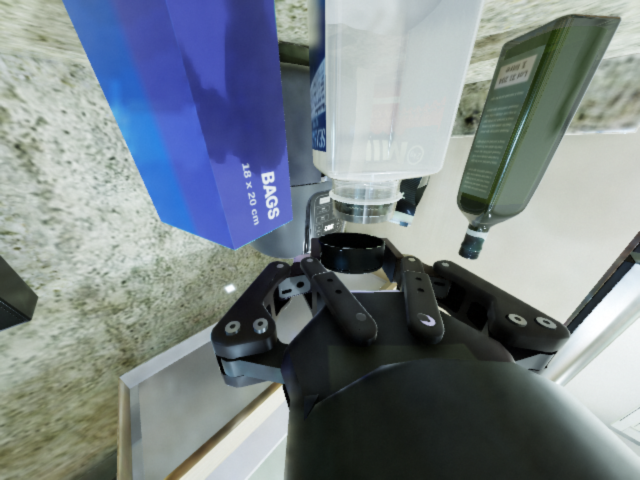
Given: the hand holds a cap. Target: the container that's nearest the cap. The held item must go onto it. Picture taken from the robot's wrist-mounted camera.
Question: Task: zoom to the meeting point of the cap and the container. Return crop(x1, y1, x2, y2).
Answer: crop(270, 150, 420, 300)
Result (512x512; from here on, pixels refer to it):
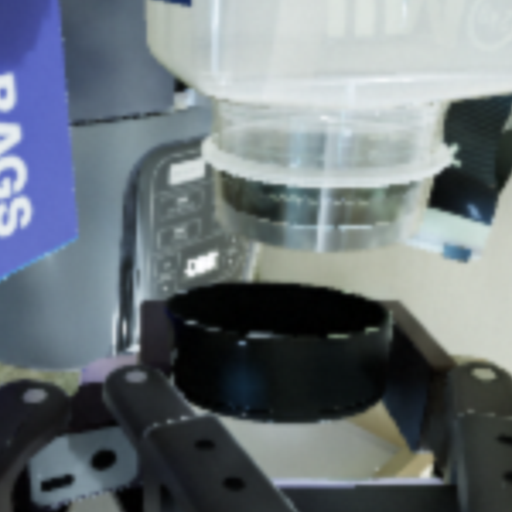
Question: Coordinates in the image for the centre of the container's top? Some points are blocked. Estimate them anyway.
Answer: (316, 215)
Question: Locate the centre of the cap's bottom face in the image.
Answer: (275, 305)
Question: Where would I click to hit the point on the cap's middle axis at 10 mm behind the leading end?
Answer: (273, 344)
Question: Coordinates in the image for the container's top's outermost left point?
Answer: (215, 211)
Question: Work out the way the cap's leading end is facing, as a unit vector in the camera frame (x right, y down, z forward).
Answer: [0.01, -0.97, -0.26]
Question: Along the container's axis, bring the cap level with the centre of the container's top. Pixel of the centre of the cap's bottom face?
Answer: (279, 229)
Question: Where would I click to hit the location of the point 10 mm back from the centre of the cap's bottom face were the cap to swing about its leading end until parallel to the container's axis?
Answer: (273, 340)
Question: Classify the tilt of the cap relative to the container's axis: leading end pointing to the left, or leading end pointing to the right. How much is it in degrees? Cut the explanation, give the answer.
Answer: 1° left
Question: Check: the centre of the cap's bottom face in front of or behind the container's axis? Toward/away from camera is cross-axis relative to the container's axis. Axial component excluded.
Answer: In front
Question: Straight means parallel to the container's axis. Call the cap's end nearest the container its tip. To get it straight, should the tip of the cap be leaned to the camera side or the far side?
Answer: Lean it 12° to the camera side.
